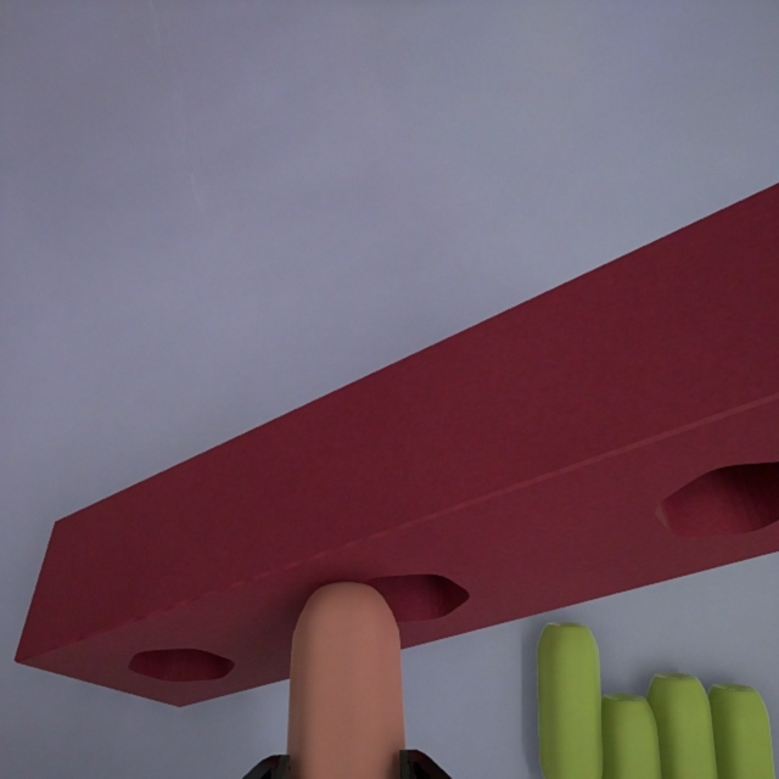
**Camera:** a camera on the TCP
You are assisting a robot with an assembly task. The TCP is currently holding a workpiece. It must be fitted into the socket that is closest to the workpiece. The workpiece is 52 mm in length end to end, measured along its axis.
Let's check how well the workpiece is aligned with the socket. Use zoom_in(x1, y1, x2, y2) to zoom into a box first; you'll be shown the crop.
zoom_in(140, 339, 580, 779)
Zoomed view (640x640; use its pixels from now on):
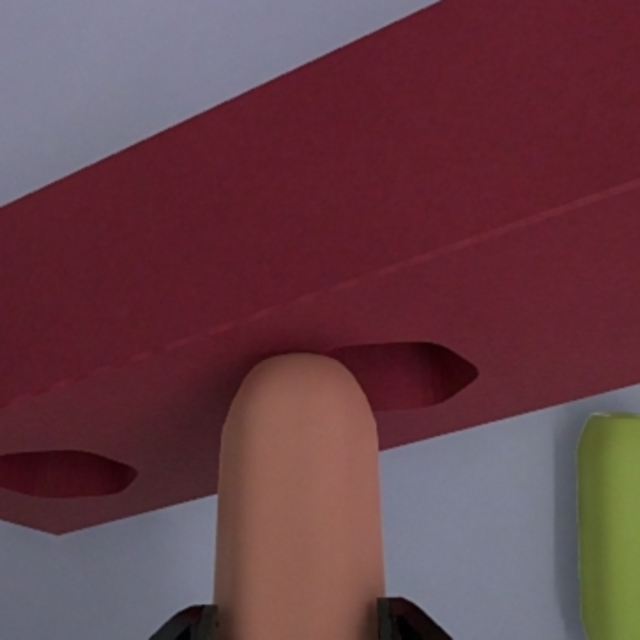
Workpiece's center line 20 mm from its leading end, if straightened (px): (298, 524)
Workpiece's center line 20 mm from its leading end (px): (299, 523)

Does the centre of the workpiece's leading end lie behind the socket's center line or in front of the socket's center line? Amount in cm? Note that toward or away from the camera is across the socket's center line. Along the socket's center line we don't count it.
0.65 cm in front

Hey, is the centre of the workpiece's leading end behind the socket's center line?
No
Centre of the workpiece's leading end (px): (299, 371)
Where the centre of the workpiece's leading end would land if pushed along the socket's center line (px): (299, 363)
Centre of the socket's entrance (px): (386, 379)
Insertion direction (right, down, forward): [-0.03, -0.78, 0.63]
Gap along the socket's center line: 0.12 cm
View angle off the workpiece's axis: 66°
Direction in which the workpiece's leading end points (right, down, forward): [-0.04, -0.76, 0.64]
